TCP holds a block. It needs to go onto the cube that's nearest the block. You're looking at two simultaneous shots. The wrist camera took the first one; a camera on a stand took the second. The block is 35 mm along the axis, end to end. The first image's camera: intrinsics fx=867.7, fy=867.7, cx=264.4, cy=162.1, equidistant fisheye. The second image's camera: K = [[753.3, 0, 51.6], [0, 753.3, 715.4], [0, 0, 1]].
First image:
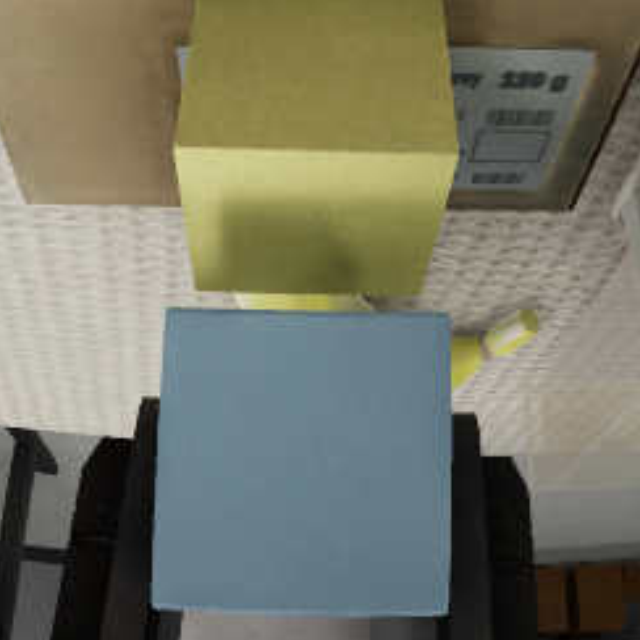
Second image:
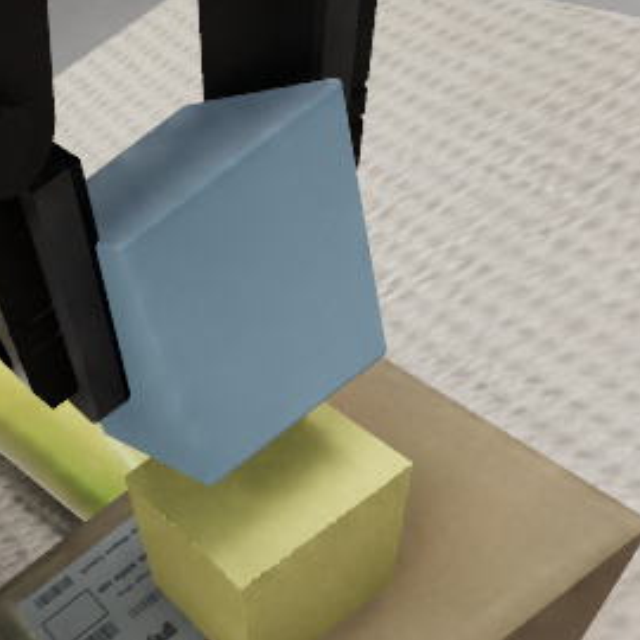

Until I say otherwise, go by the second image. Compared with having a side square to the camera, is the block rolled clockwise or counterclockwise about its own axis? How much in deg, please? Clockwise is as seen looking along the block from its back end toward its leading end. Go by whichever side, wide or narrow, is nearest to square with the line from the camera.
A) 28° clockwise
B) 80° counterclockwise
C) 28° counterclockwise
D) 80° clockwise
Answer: C
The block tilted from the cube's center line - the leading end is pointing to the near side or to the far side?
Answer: near side
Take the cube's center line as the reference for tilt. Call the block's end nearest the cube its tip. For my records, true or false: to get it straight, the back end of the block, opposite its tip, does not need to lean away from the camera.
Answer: True
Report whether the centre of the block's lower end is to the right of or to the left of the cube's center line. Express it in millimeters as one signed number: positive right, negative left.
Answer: -2.8
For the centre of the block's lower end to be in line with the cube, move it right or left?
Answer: right
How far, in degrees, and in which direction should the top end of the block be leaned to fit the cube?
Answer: 11° to the right
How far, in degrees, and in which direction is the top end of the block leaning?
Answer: 11° to the left
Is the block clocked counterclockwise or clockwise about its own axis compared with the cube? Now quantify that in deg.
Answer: 1° counterclockwise
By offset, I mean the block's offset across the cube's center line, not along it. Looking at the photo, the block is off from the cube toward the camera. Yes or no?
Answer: No
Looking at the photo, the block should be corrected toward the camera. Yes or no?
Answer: Yes
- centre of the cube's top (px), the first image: [312, 232]
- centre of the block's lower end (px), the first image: [307, 331]
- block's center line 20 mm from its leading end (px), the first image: [303, 480]
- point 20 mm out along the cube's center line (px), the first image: [310, 364]
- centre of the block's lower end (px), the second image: [233, 398]
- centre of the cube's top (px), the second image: [257, 469]
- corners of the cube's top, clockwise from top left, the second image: [120, 476], [272, 363], [415, 462], [241, 590]
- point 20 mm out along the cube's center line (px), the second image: [249, 379]
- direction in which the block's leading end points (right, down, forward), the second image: [0.45, 0.61, 0.66]
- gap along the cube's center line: 12.5 mm
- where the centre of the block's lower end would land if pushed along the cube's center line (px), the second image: [239, 452]
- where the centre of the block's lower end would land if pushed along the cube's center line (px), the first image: [308, 253]
